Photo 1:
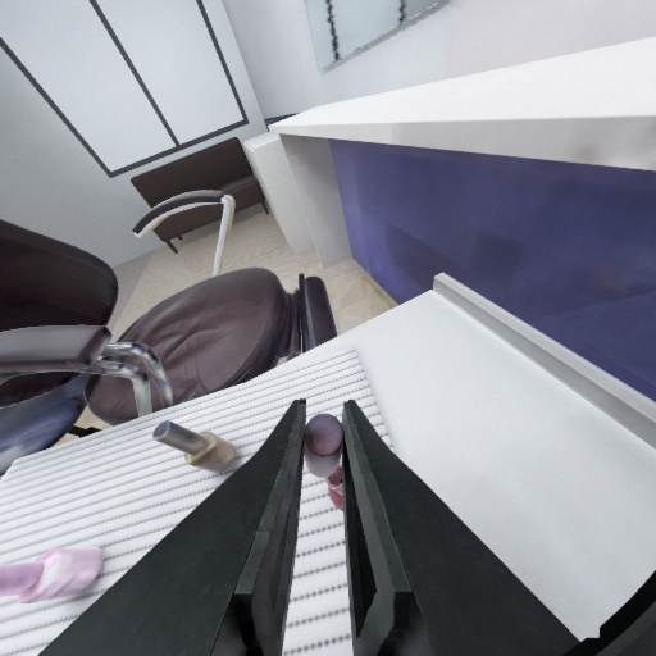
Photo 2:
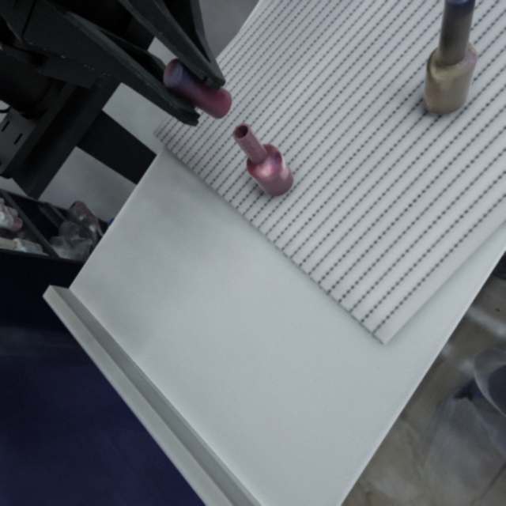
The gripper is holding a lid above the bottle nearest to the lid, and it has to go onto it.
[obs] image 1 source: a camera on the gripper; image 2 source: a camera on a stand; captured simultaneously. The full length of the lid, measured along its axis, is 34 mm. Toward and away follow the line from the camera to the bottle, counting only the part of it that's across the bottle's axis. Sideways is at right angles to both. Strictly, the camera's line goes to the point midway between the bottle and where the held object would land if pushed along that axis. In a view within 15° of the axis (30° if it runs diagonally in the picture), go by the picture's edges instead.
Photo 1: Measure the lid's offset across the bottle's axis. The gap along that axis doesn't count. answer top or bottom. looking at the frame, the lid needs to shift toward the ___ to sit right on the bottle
bottom
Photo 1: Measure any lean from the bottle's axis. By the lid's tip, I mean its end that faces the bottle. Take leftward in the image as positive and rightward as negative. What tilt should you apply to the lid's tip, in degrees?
-17°
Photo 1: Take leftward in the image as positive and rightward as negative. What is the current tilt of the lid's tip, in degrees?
17°
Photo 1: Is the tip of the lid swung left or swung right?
It's swung left.
